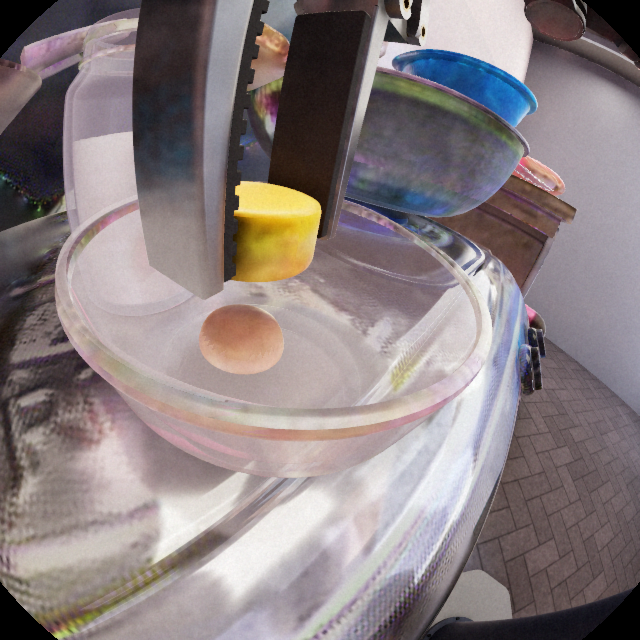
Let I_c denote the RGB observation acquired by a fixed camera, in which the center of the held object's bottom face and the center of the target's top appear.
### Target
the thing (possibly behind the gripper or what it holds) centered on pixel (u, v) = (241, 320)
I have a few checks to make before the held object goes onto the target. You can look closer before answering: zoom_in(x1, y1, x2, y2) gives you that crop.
zoom_in(110, 110, 370, 370)
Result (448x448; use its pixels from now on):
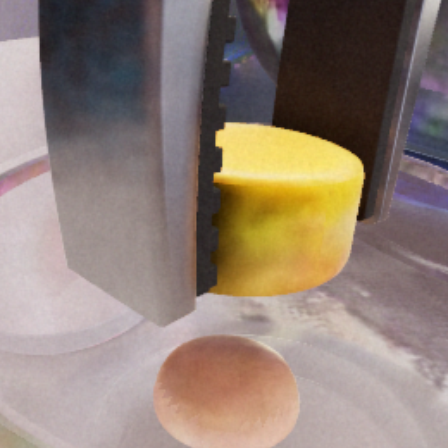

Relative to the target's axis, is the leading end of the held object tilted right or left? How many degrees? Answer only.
0 degrees

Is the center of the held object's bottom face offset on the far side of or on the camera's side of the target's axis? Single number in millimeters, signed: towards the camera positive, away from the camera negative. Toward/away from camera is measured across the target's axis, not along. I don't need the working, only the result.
-3.6

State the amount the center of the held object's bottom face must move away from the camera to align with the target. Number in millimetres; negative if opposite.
-3.6

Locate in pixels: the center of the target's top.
(227, 362)

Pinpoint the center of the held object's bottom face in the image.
(240, 241)

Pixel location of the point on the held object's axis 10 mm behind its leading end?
(248, 175)

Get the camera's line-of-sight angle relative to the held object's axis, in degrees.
65 degrees

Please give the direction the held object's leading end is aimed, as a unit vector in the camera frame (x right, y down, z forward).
[-0.22, 0.78, 0.59]

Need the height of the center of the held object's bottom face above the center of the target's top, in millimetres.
19.2 mm

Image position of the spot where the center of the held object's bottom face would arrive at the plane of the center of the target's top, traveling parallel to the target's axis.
(231, 348)

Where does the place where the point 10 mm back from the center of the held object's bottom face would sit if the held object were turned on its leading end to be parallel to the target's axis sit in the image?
(248, 175)

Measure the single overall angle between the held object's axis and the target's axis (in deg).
1 degree
